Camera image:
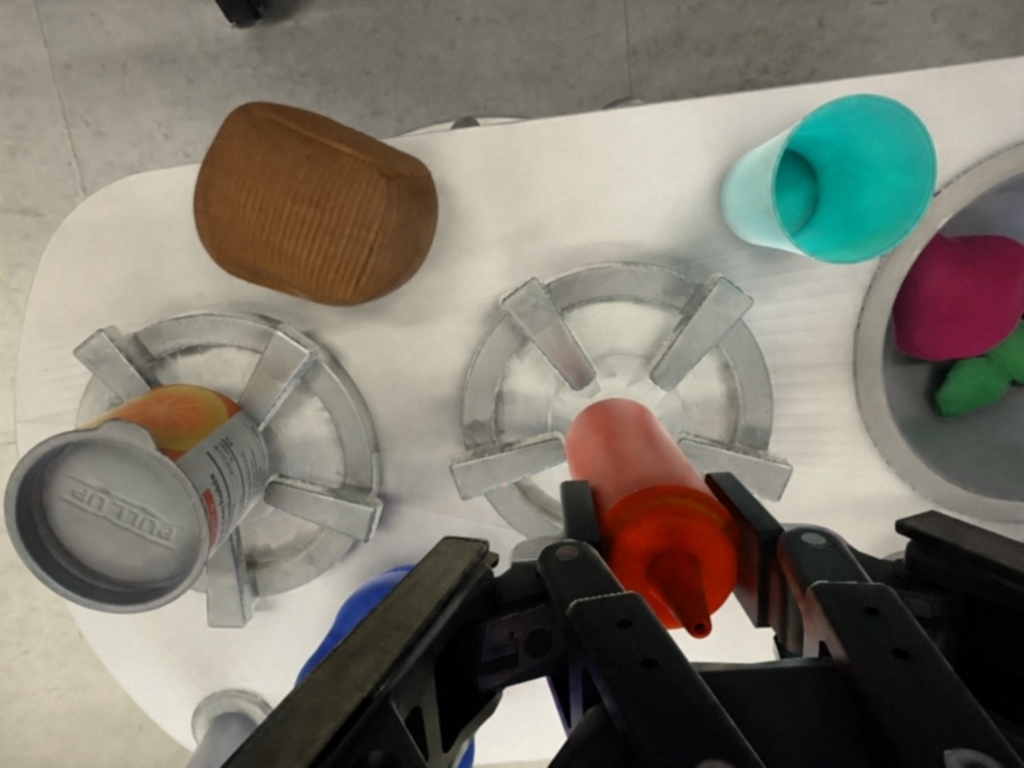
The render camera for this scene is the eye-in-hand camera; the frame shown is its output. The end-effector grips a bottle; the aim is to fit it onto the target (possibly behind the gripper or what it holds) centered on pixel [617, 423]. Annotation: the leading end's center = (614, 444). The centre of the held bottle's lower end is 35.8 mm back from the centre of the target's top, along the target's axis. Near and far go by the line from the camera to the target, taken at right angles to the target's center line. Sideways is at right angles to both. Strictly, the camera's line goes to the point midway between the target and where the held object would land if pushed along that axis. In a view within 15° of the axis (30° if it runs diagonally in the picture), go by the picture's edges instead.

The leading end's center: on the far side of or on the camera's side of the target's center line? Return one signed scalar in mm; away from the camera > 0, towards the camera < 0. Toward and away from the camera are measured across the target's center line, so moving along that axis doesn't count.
-5.3

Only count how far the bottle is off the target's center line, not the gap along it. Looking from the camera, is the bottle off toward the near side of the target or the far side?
Near side

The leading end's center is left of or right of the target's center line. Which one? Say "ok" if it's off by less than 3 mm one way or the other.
Left

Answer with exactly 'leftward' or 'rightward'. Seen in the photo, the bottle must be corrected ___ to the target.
rightward

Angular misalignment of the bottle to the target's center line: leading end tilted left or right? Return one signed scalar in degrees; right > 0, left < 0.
0

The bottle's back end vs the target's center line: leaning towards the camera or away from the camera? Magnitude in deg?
Towards, 1°

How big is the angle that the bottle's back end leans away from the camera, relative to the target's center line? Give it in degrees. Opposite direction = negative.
-1

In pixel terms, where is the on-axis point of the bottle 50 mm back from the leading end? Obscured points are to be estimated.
(638, 498)

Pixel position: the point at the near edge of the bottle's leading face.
(594, 401)

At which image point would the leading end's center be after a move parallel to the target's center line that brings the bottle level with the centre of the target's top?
(602, 416)

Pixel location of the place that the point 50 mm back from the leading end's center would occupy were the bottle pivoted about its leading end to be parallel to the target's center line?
(638, 502)
